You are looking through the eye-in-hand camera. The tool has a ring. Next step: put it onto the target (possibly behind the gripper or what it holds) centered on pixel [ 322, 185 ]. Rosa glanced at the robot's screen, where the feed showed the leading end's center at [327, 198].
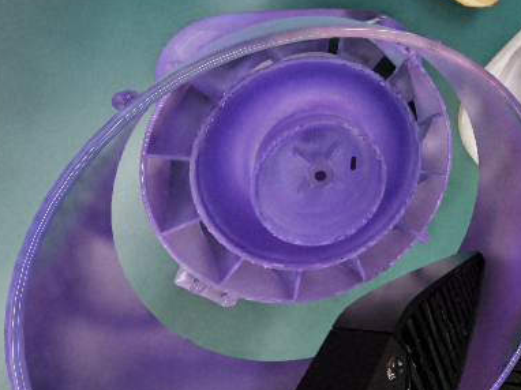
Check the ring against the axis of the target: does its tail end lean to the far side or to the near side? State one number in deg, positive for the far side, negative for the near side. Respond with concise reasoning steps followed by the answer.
If it were straight, the ring would be seen about 26° from end-on
It's seen about 26° from end-on
Its tail end leans 26 - 26 = 0°
=> 0
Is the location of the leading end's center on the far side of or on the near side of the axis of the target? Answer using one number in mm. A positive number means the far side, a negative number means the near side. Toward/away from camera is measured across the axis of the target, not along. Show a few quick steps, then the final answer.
Leading end at [327, 198], target at [322, 185]
Gap along the axis ≈ 10.2 mm
Pushed straight on, it lands at [324, 187]
Its miss has a component of 1.9 px to the far side
Scale that way ≈ 2.44 px/mm
Offset = 1.9 / 2.44 = 0.8 mm
=> +0.8
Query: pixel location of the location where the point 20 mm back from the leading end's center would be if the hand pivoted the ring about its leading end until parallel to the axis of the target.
[334, 227]
